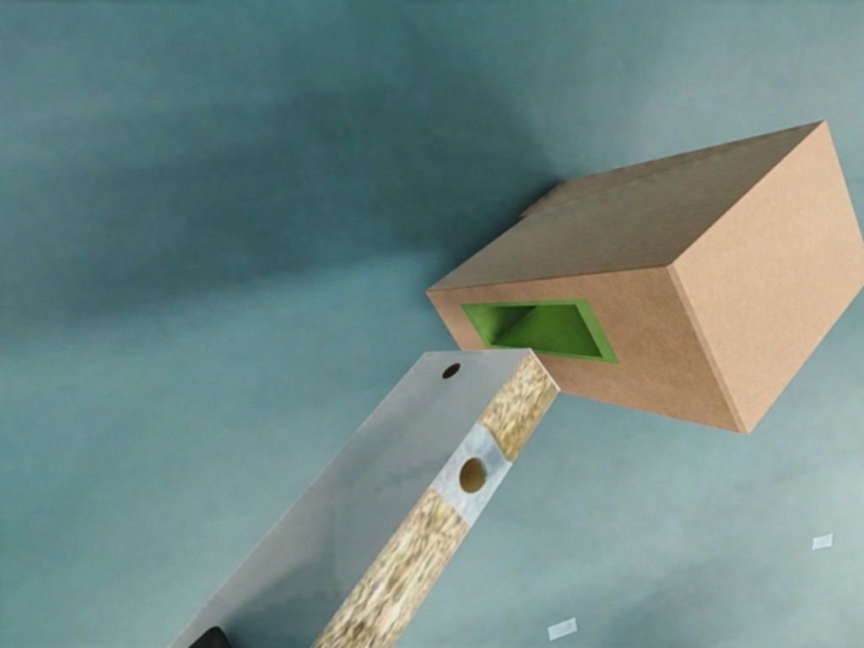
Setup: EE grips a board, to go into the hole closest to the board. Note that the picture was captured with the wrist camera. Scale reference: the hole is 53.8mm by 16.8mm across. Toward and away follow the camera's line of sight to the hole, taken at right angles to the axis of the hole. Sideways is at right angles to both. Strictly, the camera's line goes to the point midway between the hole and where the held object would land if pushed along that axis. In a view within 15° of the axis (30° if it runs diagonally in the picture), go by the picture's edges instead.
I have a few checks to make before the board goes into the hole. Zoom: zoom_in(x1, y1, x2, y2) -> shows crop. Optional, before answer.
zoom_in(150, 128, 670, 648)
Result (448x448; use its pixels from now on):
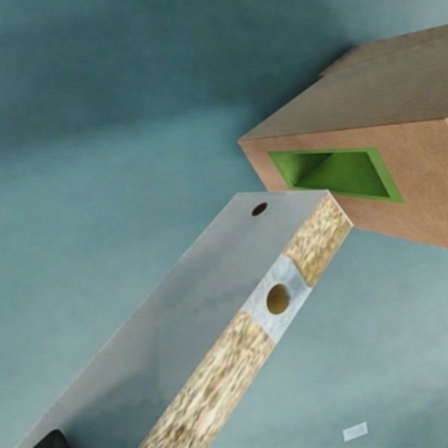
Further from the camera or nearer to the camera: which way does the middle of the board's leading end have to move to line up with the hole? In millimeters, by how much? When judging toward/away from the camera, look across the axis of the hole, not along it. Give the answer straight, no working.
9.2 mm nearer
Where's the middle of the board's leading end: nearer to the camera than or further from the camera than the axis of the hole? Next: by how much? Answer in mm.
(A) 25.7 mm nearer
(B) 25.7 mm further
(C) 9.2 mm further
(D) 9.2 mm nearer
C
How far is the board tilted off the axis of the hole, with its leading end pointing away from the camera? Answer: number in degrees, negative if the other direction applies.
+5
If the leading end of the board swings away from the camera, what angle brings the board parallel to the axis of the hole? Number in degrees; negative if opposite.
-5
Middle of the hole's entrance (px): (323, 172)
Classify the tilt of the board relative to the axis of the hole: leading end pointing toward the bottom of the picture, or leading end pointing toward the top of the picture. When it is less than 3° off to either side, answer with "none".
Up
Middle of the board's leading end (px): (287, 206)
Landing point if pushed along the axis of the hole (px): (315, 182)
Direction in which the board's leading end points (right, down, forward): [0.60, -0.67, 0.44]
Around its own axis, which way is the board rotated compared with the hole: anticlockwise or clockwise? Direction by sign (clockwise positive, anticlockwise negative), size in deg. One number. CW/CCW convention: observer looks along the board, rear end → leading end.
0
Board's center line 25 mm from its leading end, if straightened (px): (235, 251)
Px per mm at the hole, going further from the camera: 1.3
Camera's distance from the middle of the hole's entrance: 14.1 cm
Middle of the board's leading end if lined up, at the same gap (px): (292, 198)
